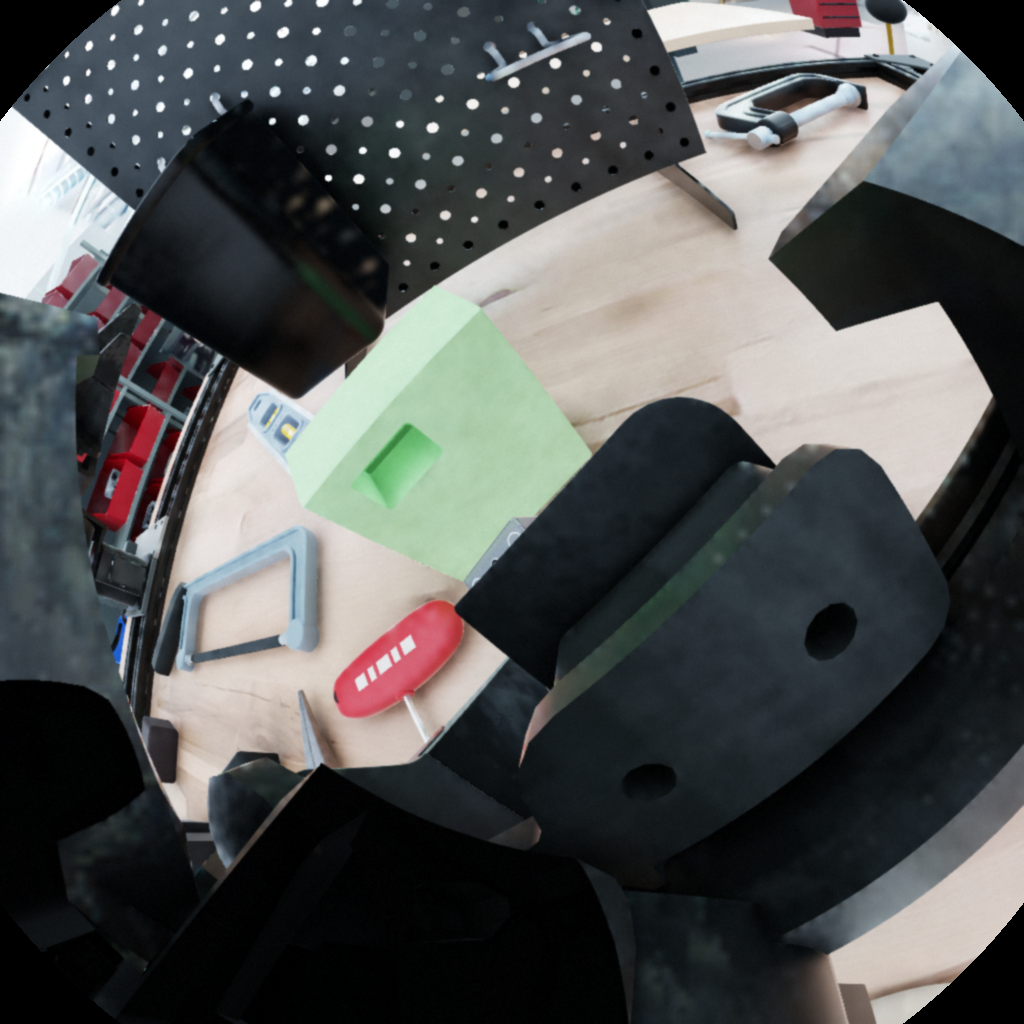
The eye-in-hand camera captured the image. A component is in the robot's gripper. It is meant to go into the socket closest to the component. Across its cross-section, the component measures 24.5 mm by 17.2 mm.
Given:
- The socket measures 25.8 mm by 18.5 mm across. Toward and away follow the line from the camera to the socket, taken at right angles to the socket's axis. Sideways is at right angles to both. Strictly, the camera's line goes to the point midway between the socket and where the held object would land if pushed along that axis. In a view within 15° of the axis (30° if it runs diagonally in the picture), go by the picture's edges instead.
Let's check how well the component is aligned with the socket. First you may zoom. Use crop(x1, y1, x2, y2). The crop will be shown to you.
crop(260, 300, 610, 650)
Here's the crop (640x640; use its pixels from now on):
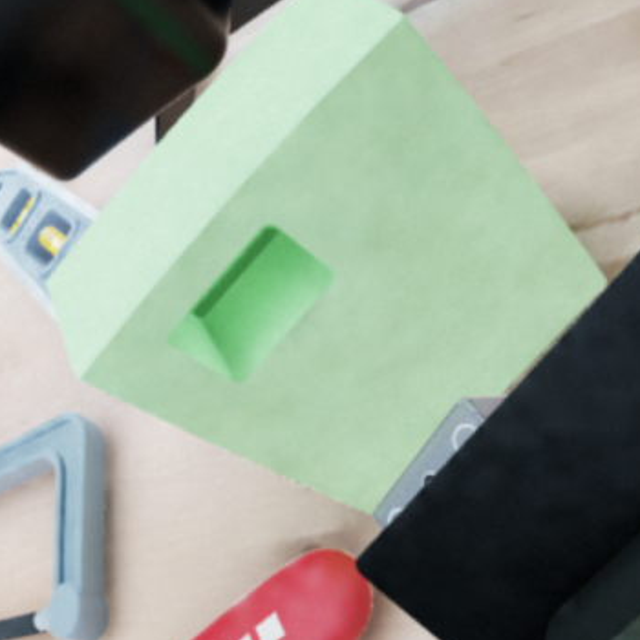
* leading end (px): [446, 452]
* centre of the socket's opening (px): [252, 307]
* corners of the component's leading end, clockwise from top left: [459, 393], [524, 390], [436, 499], [367, 514]
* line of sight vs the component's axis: 69 degrees
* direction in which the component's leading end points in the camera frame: [-0.60, -0.69, 0.41]
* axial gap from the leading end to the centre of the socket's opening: 3.68 cm
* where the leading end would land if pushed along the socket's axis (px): [337, 319]
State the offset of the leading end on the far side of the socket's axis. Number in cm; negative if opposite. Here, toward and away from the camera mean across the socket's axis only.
1.39
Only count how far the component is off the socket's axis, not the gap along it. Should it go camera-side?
Yes.
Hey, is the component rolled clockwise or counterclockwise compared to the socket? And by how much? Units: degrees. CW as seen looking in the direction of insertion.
counterclockwise, 20 degrees
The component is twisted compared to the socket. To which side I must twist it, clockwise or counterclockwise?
Clockwise
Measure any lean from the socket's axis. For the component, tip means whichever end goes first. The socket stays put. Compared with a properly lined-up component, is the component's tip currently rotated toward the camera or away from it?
The tip is rotated 13° toward the camera.
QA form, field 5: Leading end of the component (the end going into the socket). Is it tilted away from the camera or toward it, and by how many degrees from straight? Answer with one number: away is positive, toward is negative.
-13°
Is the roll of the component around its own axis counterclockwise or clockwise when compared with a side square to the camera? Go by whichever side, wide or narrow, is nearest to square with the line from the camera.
counterclockwise
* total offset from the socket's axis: 1.73 cm
